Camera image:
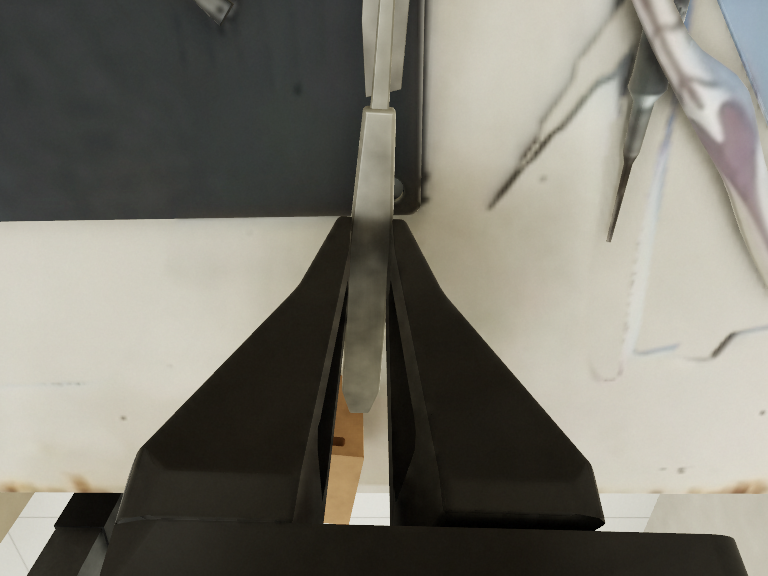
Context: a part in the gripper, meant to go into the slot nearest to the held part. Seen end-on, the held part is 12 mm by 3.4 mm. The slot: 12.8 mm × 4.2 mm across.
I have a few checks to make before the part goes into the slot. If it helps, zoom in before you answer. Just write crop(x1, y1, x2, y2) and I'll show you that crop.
crop(270, 290, 460, 480)
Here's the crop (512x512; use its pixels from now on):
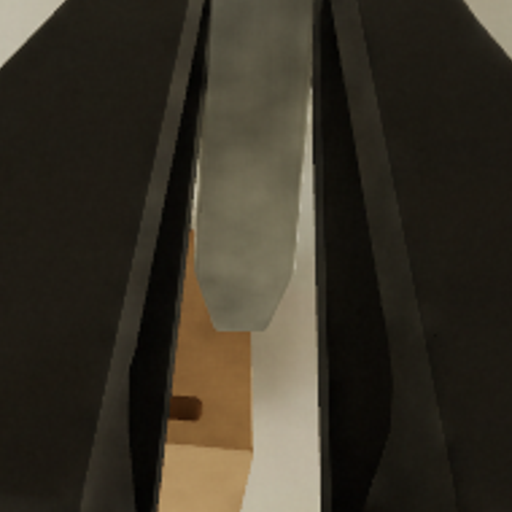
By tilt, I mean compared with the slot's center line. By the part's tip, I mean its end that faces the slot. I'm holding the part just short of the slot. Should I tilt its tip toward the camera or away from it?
Toward the camera.
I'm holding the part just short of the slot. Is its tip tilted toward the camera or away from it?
Away from the camera.
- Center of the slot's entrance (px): (153, 405)
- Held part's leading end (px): (240, 324)
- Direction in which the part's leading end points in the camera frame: [-0.07, 0.79, 0.61]
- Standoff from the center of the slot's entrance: 1.60 cm
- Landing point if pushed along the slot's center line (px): (221, 416)
